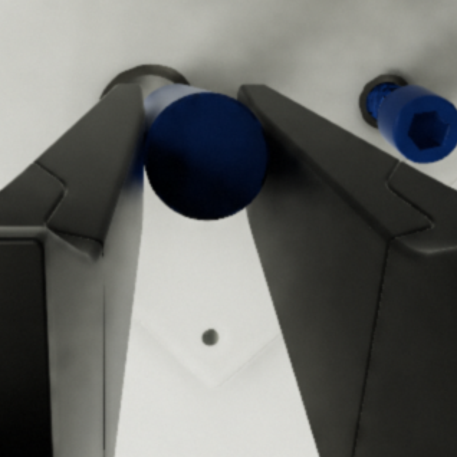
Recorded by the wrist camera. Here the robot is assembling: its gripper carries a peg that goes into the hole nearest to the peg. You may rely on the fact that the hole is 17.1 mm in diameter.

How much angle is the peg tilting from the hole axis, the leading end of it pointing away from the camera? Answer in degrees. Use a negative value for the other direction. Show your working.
Leading end at (176, 124)
30 mm back along its center line: (192, 140)
If it were straight, that would be at (195, 184)
The difference has a component of 40.8 px nearer to the camera
At about 6.18 px/mm, that's 40.8 / 6.18 = 6.6 mm
Its rear end leans asin(6.6 / 30) = 13° that way, so its leading end points further from the camera
Answer: +13

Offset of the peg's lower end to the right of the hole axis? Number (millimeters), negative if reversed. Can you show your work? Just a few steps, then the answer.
Leading end at (176, 124), hole at (148, 116)
Gap along the axis ≈ 4.2 mm
Pushed straight in, it lands at (174, 118)
Its miss has a component of 24.6 px to the right
Scale that way ≈ 4.93 px/mm
Offset = 24.6 / 4.93 = 5.0 mm
Answer: +5.0

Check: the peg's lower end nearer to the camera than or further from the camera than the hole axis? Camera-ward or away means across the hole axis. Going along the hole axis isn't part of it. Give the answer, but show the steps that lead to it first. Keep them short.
Leading end at (176, 124), hole at (148, 116)
Gap along the axis ≈ 4.2 mm
Pushed straight in, it lands at (174, 118)
Its miss has a component of 8.7 px further from the camera
Scale that way ≈ 4.76 px/mm
Offset = 8.7 / 4.76 = 1.8 mm
Answer: Further

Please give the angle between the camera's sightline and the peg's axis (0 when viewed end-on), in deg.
7°
